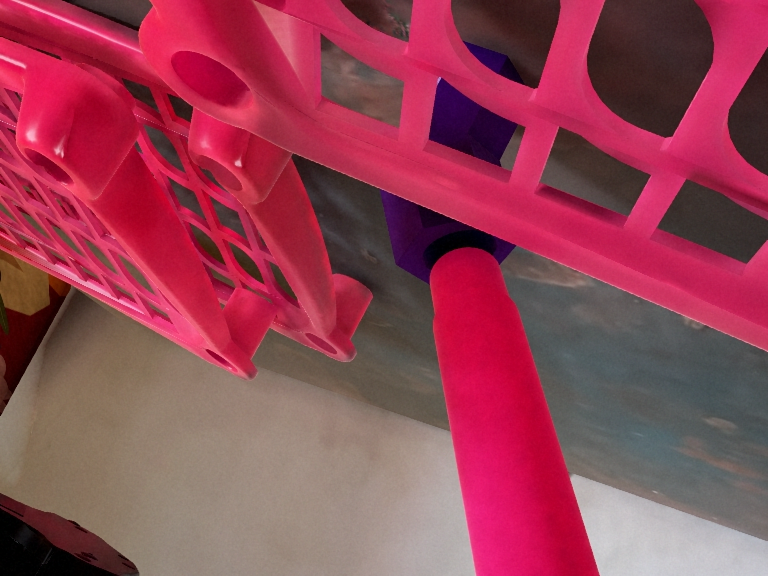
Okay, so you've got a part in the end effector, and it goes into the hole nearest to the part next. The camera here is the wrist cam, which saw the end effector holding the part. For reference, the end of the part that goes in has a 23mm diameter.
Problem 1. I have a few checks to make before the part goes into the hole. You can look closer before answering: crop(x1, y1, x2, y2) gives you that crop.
crop(240, 120, 640, 520)
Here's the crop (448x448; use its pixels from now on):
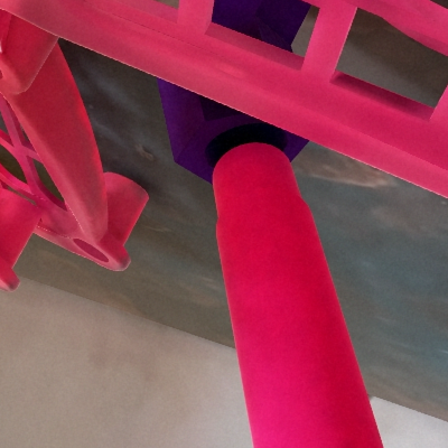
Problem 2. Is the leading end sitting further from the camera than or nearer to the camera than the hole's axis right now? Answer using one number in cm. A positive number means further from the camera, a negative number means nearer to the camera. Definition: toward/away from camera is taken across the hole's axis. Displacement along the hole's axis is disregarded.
0.31
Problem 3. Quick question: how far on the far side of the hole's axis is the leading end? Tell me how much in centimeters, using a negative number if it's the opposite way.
0.31
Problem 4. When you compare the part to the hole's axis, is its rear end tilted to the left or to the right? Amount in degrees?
0 deg
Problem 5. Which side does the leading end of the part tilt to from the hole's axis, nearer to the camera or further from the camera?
Further
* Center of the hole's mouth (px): (245, 148)
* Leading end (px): (251, 174)
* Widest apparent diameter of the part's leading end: 80 px
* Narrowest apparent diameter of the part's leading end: 65 px
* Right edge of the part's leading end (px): (291, 165)
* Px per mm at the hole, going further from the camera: 1.8
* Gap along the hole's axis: 0.72 cm
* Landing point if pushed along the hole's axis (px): (246, 153)
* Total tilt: 24 deg
